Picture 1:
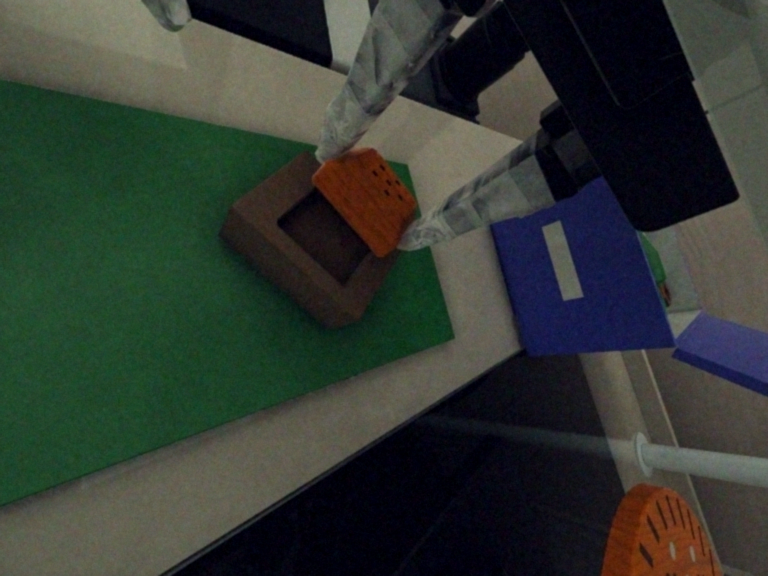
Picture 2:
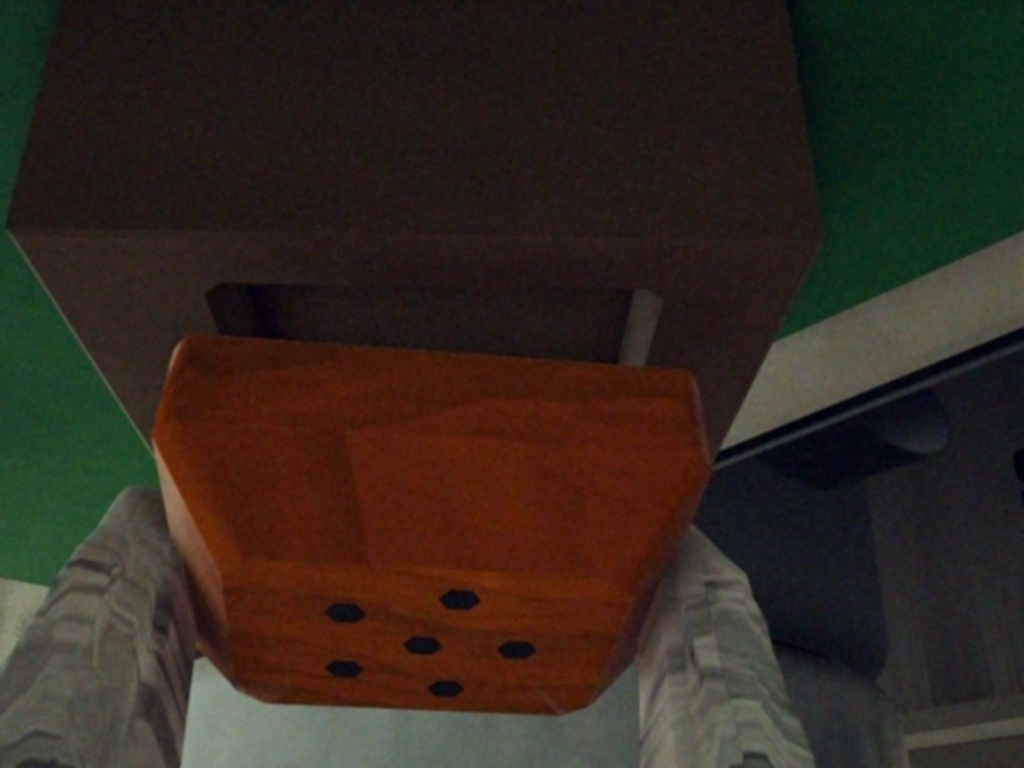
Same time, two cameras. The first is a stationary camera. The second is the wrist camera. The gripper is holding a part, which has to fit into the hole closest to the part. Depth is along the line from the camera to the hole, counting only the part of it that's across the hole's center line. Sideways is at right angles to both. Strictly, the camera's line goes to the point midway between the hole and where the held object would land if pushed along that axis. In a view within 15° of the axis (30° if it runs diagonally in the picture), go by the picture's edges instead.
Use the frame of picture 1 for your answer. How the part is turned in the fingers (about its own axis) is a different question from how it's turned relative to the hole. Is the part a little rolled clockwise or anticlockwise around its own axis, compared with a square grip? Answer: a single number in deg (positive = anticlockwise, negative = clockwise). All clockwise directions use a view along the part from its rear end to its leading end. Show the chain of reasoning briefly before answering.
Across its leading end, its midline runs from [329, 170] to [390, 242]
Square in the fingers, that would run from [328, 171] to [390, 242]
So it's rolled about 1° clockwise
Answer: -1
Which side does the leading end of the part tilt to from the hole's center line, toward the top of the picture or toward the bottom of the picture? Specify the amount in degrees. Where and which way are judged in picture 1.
2 degrees down
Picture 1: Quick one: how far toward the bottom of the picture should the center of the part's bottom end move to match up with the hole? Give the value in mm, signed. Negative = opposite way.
1.3
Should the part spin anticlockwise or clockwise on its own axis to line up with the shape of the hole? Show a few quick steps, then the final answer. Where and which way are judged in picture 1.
Across its leading end, its midline runs from [329, 170] to [390, 242]
Matched to the hole, that would run from [327, 172] to [391, 240]
So it's rolled about 5° clockwise
Answer: anticlockwise
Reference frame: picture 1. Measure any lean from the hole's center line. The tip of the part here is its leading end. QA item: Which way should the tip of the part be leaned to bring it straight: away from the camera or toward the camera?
The tip should be leaned 15° away from the camera.
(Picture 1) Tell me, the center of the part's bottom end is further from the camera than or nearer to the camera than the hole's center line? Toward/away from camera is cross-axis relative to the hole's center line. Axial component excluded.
further
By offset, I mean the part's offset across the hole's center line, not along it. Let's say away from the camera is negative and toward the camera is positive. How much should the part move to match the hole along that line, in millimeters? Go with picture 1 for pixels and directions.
+10.4 mm
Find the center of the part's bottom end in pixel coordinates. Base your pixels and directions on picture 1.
[360, 208]
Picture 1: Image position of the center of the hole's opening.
[333, 234]
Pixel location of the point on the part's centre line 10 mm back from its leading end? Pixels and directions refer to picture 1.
[374, 195]
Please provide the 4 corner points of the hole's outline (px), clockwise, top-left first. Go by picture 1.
[273, 222], [321, 180], [381, 243], [347, 290]
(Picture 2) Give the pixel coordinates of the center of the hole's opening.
[439, 374]
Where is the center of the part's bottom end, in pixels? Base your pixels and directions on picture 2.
[430, 466]
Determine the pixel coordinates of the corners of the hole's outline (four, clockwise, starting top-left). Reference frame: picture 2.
[198, 282], [667, 289], [620, 443], [263, 440]
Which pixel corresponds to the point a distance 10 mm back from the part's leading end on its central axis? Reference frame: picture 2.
[426, 555]
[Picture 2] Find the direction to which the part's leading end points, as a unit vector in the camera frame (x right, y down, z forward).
[-0.01, -0.74, 0.67]
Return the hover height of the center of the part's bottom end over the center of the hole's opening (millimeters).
15.4
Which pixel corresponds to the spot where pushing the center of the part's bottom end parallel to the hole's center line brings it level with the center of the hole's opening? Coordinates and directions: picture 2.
[435, 326]
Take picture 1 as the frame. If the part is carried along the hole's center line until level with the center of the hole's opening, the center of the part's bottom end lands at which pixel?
[344, 221]
